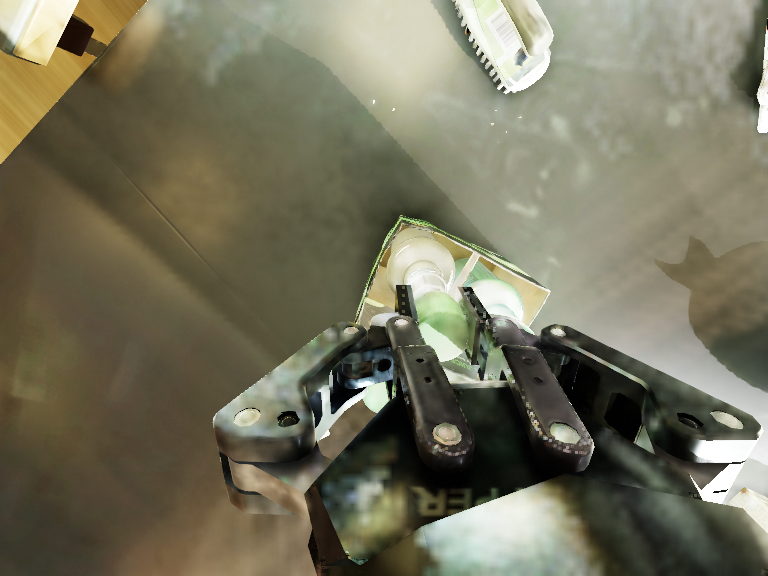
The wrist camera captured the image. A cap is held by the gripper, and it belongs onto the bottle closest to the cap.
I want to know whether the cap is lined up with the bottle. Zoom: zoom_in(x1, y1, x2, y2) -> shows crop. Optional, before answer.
zoom_in(390, 260, 490, 360)
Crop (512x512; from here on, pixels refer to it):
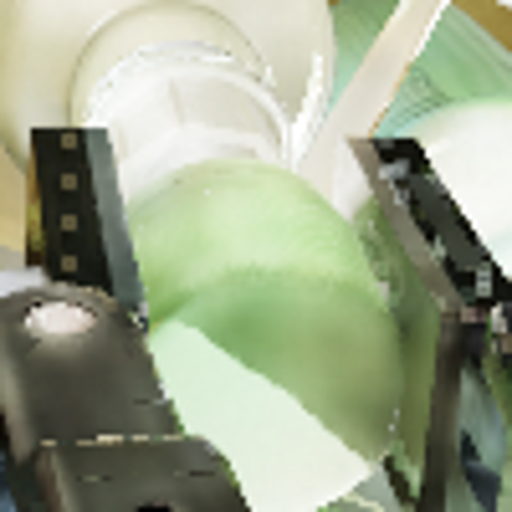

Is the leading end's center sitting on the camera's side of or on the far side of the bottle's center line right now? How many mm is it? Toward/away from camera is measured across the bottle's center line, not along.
1.5 mm to the far side

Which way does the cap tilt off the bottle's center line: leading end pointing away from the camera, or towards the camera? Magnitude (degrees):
7 degrees towards

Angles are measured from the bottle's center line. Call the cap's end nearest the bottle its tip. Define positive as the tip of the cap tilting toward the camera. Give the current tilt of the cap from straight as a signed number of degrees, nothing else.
7

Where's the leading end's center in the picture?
[223, 276]

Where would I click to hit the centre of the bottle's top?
[203, 218]

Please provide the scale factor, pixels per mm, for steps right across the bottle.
9.9

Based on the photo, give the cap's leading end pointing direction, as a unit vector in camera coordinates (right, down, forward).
[-0.02, -0.39, 0.92]

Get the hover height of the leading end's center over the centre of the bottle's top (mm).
13.1

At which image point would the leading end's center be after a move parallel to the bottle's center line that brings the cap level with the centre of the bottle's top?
[209, 231]

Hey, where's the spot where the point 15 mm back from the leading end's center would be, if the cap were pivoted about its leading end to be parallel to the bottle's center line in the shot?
[241, 336]
